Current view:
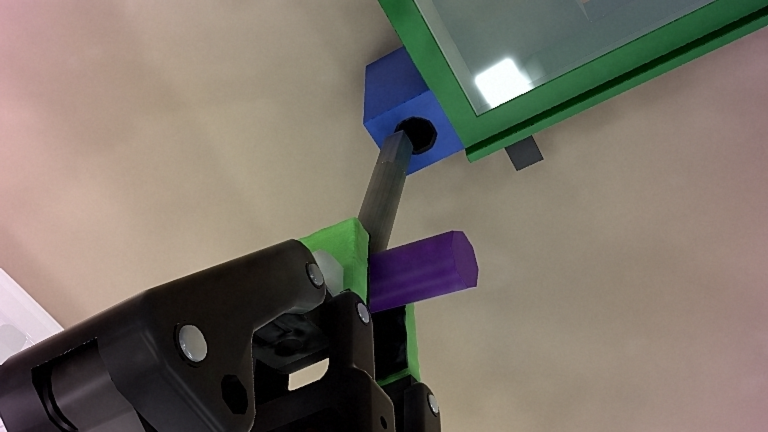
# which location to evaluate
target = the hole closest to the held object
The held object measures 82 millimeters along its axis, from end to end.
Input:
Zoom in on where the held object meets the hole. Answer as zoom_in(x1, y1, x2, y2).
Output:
zoom_in(340, 80, 480, 220)
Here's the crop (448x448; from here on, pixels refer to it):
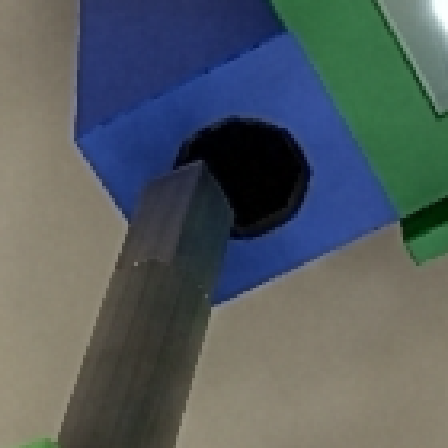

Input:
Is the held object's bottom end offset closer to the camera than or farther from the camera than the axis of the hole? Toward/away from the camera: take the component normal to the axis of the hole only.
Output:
Closer

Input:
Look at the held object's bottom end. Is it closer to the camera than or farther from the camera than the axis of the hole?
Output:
Closer

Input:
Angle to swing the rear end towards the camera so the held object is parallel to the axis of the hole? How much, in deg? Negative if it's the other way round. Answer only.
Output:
3

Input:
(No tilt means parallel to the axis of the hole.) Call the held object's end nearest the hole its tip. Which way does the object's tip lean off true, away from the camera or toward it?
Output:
Toward

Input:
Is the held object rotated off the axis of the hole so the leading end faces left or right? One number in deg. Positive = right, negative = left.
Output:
11

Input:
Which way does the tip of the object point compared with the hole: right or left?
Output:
Right

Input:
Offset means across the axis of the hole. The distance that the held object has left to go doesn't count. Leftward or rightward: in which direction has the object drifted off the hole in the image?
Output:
Leftward

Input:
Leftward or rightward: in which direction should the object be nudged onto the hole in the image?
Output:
Rightward
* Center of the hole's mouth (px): (240, 179)
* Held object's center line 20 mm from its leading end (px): (160, 294)
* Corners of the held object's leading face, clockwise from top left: (150, 173), (204, 153), (234, 201), (181, 221)
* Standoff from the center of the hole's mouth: 4 mm
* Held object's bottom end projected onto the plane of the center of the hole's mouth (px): (191, 170)
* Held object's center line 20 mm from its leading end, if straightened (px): (196, 284)
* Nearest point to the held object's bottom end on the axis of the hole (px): (241, 196)
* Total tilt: 12 degrees
